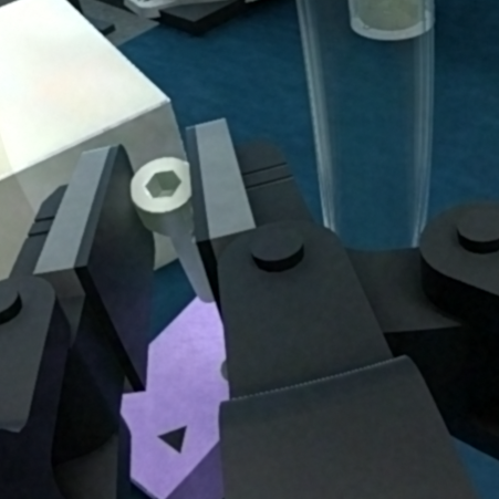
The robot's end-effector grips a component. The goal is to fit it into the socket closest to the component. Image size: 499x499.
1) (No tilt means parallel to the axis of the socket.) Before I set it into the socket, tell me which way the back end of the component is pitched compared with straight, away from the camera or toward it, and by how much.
Toward the camera by 12°
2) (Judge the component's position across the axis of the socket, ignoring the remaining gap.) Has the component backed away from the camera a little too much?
Yes
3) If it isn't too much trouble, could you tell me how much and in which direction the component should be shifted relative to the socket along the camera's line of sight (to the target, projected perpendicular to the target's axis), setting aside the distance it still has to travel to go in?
2.0 mm toward the camera
